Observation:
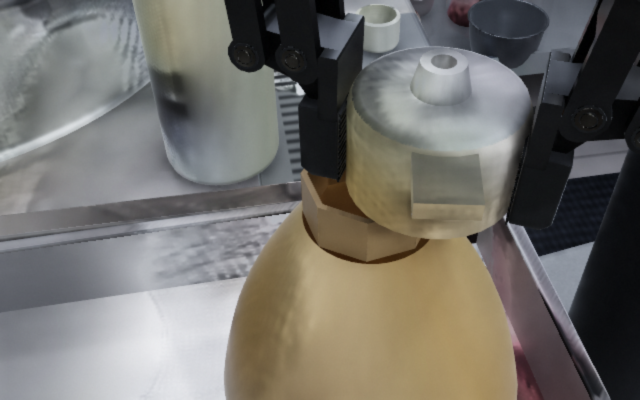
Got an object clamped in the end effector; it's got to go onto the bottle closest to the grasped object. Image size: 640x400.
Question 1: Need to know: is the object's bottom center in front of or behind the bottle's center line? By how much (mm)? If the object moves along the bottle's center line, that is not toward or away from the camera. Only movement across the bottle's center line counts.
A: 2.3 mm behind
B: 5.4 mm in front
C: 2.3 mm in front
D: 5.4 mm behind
B

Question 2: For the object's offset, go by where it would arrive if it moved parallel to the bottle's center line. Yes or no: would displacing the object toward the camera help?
No

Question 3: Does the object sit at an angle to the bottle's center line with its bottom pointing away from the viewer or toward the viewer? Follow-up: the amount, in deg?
1° toward

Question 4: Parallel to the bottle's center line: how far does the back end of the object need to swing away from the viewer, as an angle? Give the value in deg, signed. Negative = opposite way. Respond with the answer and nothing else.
-1
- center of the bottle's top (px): [368, 174]
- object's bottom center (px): [429, 181]
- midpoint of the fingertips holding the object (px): [427, 181]
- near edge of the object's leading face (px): [428, 242]
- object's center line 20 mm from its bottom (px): [438, 106]
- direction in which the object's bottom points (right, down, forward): [0.02, 0.73, 0.69]
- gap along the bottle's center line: 4.1 mm
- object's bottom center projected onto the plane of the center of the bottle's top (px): [428, 194]
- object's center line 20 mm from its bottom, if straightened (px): [437, 107]
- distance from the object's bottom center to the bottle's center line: 14.7 mm
